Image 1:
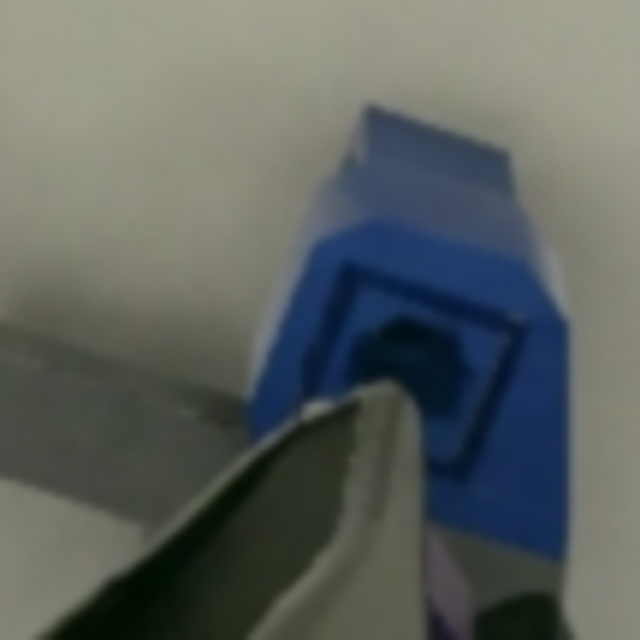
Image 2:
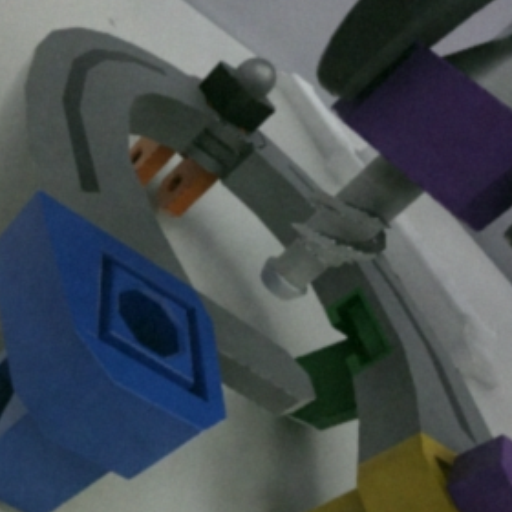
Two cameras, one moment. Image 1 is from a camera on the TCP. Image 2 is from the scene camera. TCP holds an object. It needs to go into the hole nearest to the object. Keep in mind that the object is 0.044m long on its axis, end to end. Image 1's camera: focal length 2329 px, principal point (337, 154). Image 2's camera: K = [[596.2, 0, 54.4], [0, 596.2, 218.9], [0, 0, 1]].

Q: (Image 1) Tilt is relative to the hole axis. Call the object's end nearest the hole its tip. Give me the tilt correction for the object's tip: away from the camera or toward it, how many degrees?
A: Away from the camera, 4°

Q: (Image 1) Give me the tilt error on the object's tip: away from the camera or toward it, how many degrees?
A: Toward the camera, 4°

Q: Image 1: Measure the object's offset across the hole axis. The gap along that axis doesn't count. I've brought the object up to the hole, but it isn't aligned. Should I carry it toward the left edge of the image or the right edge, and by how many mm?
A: The right edge, 7.9 mm

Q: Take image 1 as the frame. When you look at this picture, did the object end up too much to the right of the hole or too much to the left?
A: left

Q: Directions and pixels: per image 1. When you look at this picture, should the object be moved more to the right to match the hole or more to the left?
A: right

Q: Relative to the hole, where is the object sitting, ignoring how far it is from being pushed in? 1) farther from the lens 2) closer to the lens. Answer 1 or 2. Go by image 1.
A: 2
